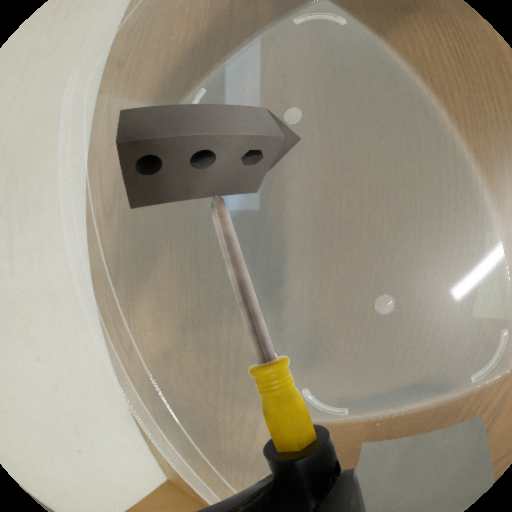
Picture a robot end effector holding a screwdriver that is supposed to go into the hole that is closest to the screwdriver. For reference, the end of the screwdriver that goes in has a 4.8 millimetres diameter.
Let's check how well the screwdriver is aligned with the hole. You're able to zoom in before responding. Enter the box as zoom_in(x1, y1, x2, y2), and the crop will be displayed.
zoom_in(120, 120, 340, 340)
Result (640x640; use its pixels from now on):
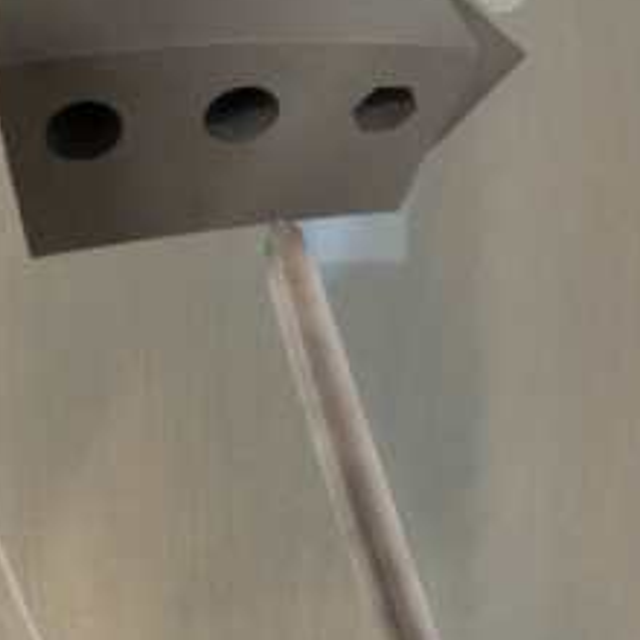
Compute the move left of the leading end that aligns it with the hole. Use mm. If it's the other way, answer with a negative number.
0
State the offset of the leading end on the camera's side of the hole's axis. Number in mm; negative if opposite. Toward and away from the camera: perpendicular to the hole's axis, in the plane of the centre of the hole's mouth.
2
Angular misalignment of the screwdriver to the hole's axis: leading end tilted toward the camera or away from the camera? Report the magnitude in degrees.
1° toward
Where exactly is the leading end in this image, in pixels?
(274, 213)
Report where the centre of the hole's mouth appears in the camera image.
(241, 115)
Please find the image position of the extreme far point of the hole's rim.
(249, 140)
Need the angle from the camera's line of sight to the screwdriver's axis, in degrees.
54
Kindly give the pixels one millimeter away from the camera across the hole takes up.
5.9
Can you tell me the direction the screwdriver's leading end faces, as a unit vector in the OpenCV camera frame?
[-0.31, -0.90, 0.31]
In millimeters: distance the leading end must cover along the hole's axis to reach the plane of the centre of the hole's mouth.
17 mm
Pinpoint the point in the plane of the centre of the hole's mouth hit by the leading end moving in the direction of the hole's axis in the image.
(242, 105)
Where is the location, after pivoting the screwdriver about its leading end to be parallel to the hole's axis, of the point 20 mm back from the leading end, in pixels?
(329, 389)
